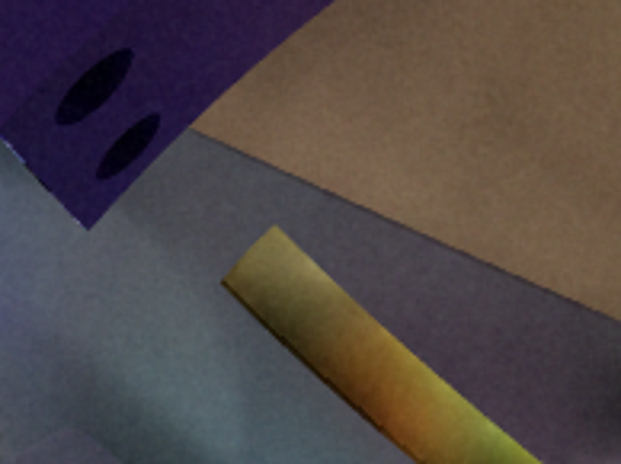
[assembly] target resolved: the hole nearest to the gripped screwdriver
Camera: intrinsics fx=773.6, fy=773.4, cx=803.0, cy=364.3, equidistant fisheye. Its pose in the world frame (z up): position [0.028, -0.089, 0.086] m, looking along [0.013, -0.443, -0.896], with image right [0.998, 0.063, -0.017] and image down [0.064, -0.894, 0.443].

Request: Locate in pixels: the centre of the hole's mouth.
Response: [95, 87]

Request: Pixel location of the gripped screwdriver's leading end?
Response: [245, 252]

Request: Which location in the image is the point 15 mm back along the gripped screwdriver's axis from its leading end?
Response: [378, 379]

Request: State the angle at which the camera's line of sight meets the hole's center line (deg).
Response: 55.4

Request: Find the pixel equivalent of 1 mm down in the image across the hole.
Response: 12.3

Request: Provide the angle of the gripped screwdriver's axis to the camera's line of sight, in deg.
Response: 72.0

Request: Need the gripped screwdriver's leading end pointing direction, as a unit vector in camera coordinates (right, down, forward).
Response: [-0.69, -0.65, -0.31]

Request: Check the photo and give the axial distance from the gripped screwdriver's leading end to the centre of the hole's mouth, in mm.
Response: 20.4

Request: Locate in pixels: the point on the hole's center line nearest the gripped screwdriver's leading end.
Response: [239, 247]

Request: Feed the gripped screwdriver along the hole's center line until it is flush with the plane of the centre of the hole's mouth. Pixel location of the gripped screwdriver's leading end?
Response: [103, 96]

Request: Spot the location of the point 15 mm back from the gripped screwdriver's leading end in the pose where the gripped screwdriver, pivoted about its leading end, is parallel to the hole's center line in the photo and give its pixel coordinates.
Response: [379, 378]

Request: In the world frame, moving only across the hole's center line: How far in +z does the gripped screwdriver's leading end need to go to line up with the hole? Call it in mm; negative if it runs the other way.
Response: 1.5

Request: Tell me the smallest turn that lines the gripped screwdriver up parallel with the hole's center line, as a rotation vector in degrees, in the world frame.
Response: [0, 0, 1]

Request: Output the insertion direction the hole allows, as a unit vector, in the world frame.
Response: [-0.74, 0.67, 0.00]

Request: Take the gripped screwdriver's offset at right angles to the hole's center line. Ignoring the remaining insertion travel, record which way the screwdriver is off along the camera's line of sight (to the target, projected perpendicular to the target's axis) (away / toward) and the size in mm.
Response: Away, 2.0 mm

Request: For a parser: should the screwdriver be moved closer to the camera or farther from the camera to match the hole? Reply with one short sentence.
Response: It should be moved closer to the camera.

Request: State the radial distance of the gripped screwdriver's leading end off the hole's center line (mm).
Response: 2.0
